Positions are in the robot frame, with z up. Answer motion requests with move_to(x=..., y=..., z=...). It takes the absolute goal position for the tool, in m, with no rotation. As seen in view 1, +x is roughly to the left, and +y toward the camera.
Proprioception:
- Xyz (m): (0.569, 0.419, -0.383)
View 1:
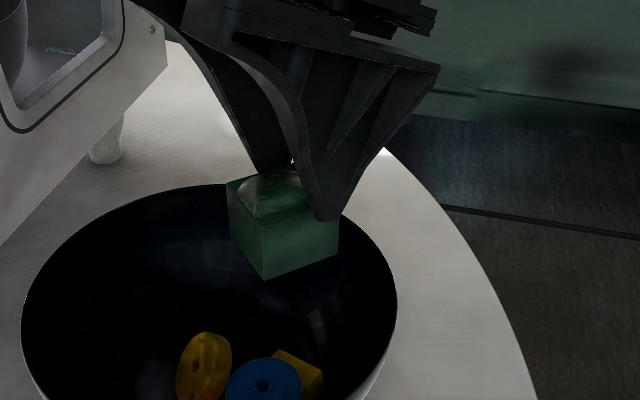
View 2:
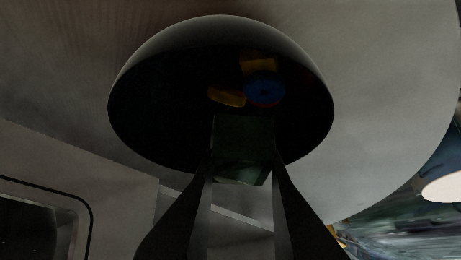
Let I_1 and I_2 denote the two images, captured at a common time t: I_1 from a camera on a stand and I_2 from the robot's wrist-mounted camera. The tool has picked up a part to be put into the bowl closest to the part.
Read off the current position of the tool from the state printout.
(0.569, 0.419, -0.383)
